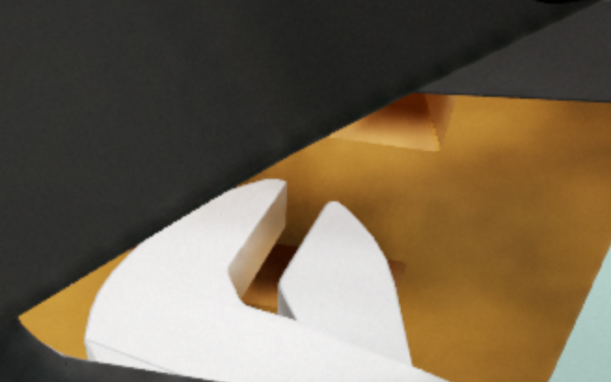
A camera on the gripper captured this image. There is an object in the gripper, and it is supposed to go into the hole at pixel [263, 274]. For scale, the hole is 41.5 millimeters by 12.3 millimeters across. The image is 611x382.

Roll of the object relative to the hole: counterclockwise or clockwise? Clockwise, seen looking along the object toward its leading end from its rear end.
Counterclockwise
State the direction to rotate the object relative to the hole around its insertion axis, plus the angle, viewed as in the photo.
clockwise, 8°
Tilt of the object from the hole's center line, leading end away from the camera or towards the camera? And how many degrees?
13° towards
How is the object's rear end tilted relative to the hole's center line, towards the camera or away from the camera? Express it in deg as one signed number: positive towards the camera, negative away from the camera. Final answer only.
-13
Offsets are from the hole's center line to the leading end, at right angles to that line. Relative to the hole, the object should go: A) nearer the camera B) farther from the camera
B
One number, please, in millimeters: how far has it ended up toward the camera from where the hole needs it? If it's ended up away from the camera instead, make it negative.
+15 mm
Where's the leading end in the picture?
(264, 201)
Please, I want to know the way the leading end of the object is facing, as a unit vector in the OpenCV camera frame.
[0.05, -0.69, 0.72]
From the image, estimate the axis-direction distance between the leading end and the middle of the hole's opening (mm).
2
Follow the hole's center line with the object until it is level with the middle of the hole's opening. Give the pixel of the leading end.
(265, 191)
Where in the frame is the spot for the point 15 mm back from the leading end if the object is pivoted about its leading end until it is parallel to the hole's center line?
(262, 270)
